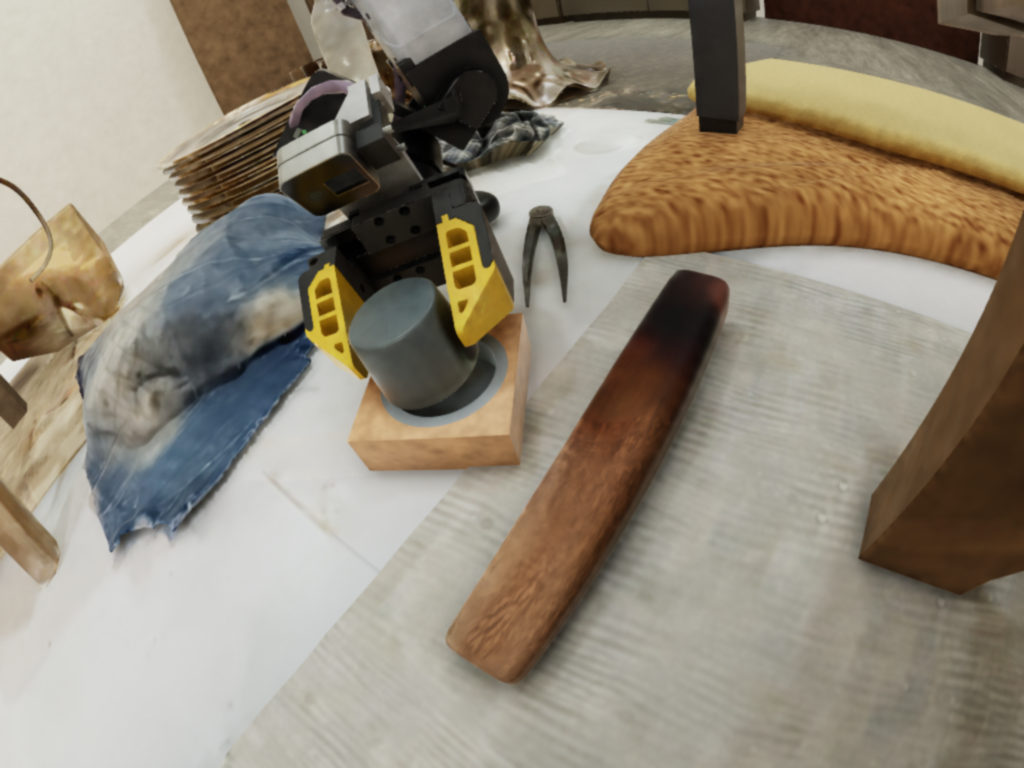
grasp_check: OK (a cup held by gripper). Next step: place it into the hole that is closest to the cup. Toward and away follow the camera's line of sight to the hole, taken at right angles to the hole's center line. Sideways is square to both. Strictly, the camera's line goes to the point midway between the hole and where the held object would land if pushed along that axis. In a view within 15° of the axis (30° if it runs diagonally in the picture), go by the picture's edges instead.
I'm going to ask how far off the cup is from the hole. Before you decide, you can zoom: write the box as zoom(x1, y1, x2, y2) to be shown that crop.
zoom(340, 240, 590, 490)
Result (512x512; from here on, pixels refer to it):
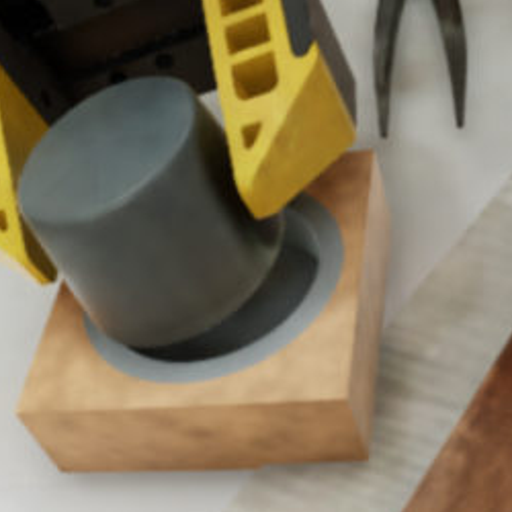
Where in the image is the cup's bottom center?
[183, 257]
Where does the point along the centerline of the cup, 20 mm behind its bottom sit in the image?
[147, 208]
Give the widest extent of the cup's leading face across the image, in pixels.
220
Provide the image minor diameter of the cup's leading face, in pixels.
138
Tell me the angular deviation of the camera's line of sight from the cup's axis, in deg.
51
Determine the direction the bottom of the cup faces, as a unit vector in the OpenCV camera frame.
[0.35, 0.60, 0.72]
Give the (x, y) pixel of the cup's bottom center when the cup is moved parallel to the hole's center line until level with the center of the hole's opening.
[188, 269]
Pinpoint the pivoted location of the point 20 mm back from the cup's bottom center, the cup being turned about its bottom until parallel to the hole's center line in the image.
[157, 203]
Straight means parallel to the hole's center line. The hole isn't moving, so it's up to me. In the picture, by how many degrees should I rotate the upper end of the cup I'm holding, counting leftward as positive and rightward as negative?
-9°
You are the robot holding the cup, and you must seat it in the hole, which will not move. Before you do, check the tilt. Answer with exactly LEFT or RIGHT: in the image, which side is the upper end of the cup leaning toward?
LEFT
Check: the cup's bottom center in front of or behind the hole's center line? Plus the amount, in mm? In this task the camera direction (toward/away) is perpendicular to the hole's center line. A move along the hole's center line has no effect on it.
5.2 mm behind
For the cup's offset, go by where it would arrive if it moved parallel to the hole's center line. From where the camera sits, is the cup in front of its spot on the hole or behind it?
behind
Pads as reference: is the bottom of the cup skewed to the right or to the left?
right
